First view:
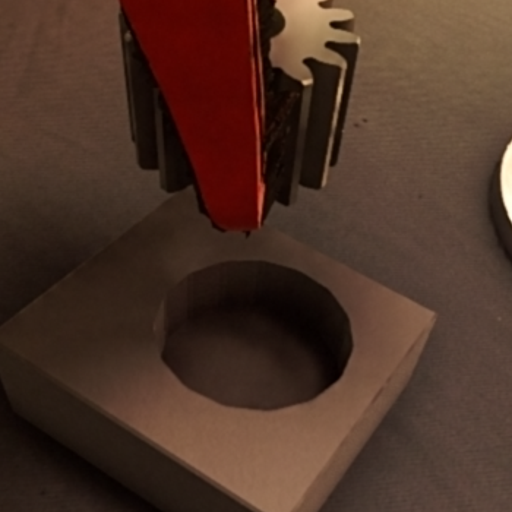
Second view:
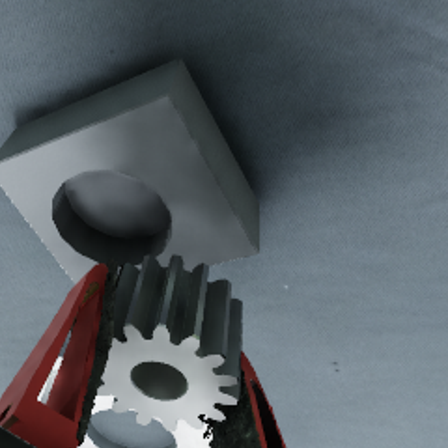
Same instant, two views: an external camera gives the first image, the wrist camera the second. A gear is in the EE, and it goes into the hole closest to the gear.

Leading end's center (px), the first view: (236, 145)
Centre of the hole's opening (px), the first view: (255, 328)
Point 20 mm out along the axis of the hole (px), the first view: (263, 260)
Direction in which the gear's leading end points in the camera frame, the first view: [-0.10, 0.54, 0.83]
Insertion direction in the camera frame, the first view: [-0.11, 0.57, 0.82]
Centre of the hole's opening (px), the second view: (111, 221)
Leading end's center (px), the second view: (173, 306)
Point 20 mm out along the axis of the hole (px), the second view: (95, 262)
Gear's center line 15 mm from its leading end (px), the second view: (165, 348)
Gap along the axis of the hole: 27 mm
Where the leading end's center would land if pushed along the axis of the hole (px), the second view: (184, 244)
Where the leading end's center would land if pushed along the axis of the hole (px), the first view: (230, 246)
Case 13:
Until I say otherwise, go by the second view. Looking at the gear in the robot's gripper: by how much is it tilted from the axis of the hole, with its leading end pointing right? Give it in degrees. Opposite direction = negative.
1
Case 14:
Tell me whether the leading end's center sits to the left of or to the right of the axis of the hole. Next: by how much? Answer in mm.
27 mm right
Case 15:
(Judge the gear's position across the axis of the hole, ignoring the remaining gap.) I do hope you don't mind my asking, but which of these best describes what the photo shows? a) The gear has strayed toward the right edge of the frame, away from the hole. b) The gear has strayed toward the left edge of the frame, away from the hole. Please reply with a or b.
a
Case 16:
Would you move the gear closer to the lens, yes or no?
Yes
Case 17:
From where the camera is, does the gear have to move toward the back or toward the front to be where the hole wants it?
front
